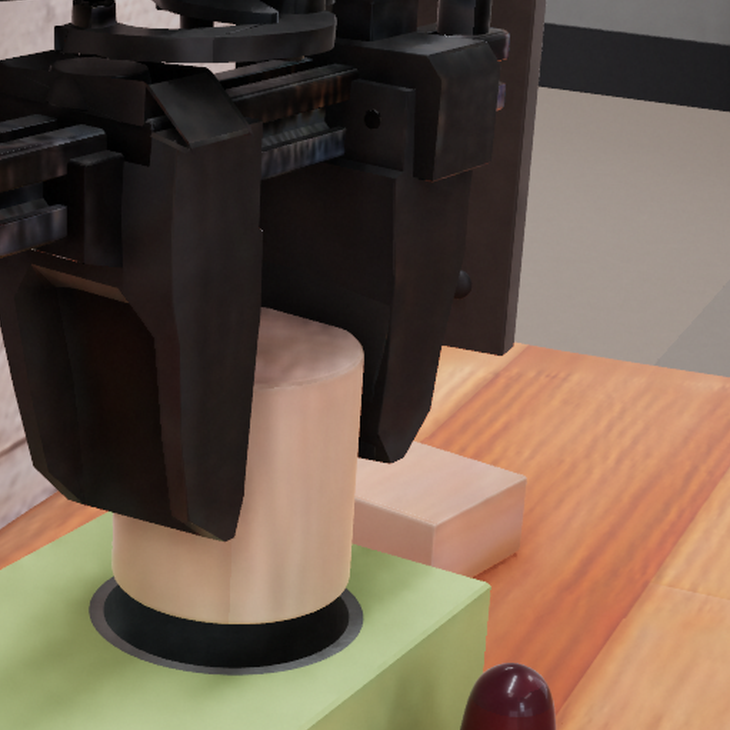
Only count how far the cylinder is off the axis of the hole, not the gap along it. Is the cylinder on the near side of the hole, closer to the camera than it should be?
Yes

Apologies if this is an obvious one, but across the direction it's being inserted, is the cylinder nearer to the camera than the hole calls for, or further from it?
nearer

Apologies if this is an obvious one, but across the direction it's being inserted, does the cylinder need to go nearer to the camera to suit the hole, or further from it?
further
